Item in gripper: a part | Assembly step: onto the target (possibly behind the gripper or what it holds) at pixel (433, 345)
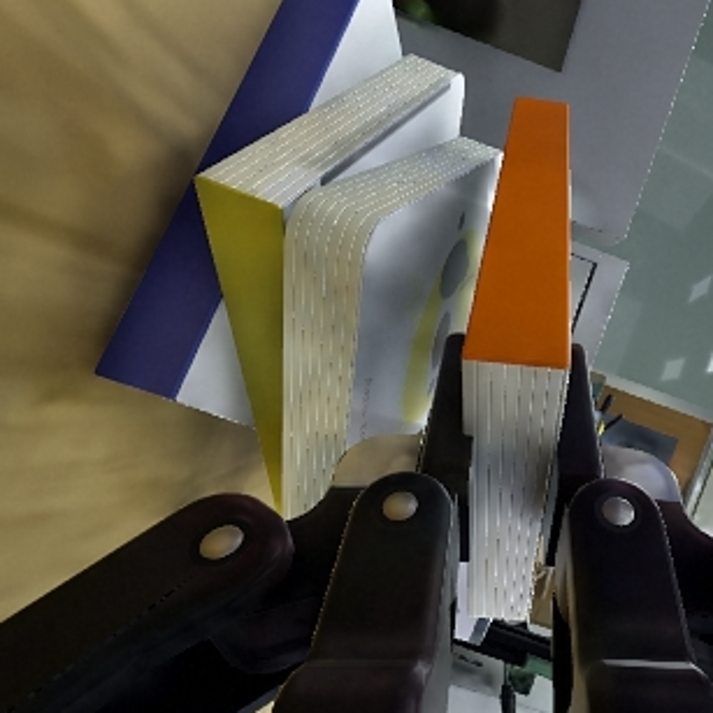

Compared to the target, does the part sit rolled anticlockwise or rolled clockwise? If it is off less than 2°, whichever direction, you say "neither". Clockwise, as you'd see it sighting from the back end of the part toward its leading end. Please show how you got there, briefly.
Across its leading end, its midline runs from [488, 467] to [490, 180]
Matched to the target, that would run from [484, 490] to [495, 165]
So it's rolled about 12° anticlockwise
So: Anticlockwise
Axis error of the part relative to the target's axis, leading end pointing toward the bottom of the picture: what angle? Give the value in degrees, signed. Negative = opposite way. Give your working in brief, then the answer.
Leading end at [489, 360]
10 mm back along its center line: [528, 364]
If it were straight, that would be at [526, 373]
The difference has a component of 9.5 px toward the top of the picture
At about 3.98 px/mm, that's 9.5 / 3.98 = 2.4 mm
Its back end leans asin(2.4 / 10) = 14° that way, so its leading end points toward the bottom of the picture
So: 14
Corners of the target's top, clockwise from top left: [369, 230], [510, 147], [456, 387], [336, 592]
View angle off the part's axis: 86°
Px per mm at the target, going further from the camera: 0.8
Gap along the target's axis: 16.7 mm
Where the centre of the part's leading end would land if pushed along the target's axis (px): [424, 338]
